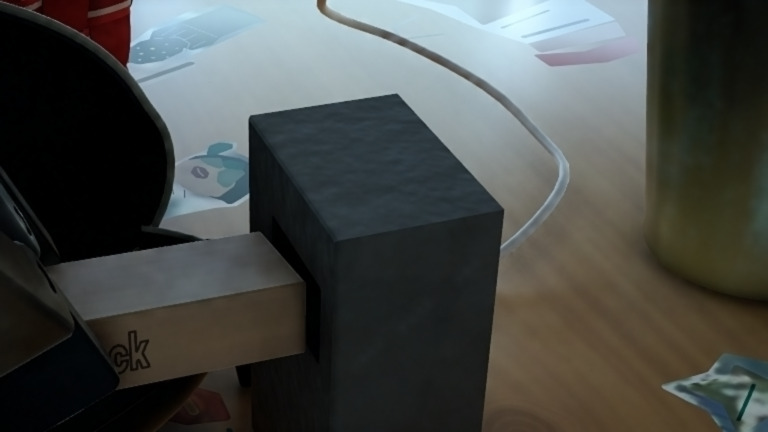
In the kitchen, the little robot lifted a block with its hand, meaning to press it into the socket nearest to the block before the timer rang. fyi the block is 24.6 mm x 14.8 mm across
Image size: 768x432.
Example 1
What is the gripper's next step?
Tilt the block's rear end 3 degrees to the far side, pivoting on its leading end. Twist it 7 degrees clockwise, as seen from its rear end. Then slide it straight in.
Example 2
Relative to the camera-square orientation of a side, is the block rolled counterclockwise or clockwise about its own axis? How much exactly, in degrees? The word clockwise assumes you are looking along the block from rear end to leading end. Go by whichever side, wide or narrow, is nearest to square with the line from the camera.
29 degrees clockwise
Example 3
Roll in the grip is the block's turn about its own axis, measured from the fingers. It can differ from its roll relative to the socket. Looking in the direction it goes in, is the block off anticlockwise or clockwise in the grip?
anticlockwise
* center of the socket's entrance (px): (295, 288)
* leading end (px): (283, 289)
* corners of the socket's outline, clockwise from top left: (272, 213), (320, 288), (319, 365), (272, 287)
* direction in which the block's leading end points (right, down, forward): [0.91, -0.15, 0.39]
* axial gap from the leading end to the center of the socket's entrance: 2.5 mm
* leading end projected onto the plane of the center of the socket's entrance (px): (295, 287)
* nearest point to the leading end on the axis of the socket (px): (283, 290)
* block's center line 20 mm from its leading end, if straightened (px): (181, 310)
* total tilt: 3 degrees
